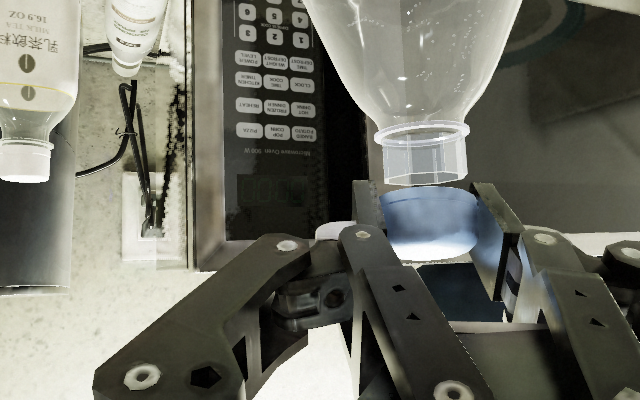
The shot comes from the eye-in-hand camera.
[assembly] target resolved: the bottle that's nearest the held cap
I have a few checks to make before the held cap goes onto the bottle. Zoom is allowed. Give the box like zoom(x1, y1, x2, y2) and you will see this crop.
zoom(340, 130, 500, 290)
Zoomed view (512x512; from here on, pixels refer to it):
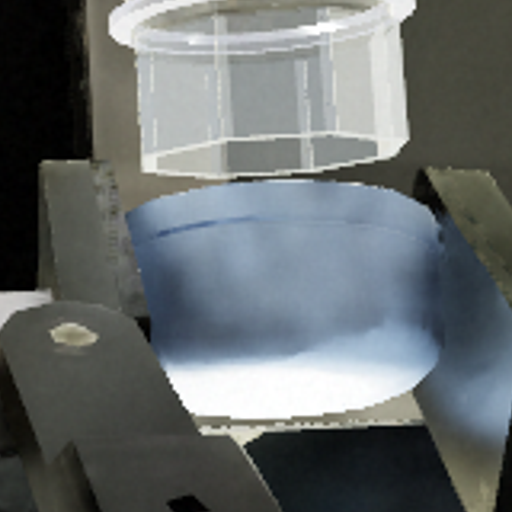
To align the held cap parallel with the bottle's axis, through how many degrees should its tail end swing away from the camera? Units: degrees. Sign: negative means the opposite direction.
+12
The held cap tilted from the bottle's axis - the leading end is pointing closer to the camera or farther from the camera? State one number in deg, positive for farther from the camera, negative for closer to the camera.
+12
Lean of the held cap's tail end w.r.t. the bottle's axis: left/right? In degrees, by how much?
left, 1°
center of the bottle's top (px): (270, 157)
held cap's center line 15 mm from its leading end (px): (273, 379)
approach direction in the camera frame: [-0.04, -0.99, 0.12]
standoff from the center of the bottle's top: 7.5 mm
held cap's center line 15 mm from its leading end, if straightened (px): (274, 383)
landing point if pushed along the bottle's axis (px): (261, 158)
